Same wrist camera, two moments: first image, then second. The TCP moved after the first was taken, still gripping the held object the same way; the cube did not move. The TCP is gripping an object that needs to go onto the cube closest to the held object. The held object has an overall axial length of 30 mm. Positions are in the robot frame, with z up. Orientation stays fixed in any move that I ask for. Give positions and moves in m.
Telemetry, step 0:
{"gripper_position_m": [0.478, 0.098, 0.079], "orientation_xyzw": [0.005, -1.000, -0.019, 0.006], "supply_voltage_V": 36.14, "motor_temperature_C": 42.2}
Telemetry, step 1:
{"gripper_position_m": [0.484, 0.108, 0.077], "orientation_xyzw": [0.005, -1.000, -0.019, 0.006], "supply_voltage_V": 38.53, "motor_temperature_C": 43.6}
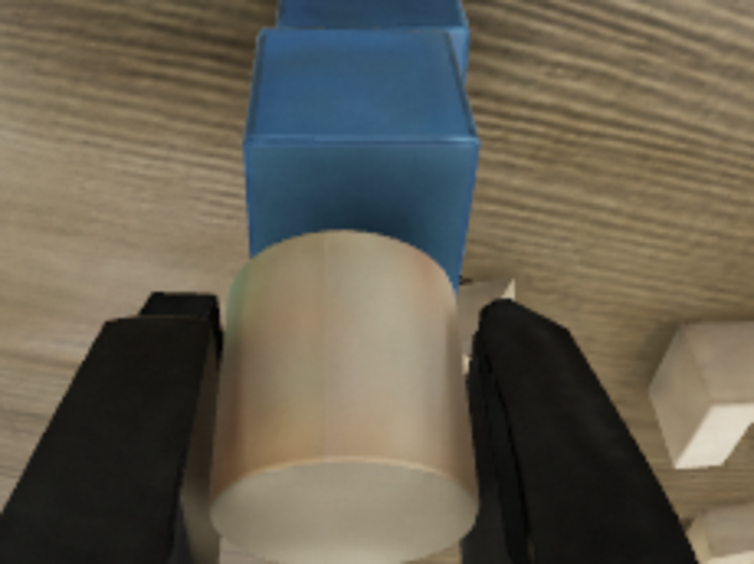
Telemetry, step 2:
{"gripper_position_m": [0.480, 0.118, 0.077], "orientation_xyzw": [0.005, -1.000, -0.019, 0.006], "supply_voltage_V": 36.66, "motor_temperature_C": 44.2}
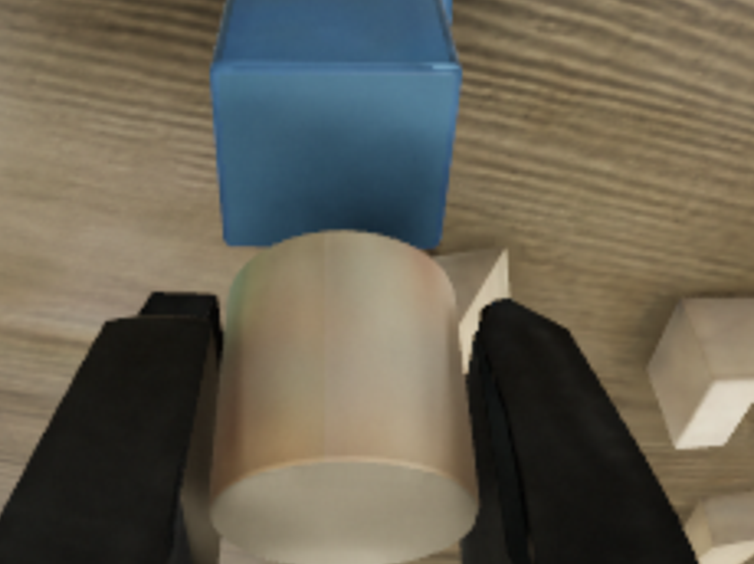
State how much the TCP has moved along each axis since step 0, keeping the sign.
[0.002, 0.020, -0.002]

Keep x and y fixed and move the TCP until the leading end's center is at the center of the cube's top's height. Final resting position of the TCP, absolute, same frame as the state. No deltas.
[0.480, 0.118, 0.068]

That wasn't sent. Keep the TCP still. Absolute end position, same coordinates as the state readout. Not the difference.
[0.480, 0.118, 0.077]
